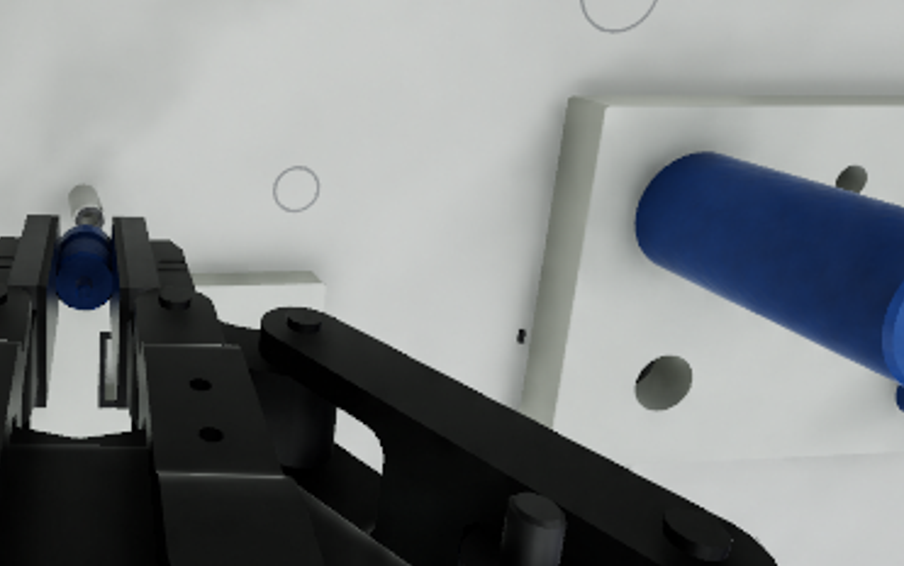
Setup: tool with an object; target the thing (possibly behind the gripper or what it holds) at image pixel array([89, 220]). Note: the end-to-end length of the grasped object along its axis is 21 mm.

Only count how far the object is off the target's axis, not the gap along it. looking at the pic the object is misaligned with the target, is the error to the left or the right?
to the left

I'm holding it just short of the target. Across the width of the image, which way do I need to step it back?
To the right.

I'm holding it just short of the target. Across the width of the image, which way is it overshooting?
To the left.

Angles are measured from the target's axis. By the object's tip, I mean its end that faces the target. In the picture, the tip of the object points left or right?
right

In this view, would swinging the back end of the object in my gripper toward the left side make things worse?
Yes
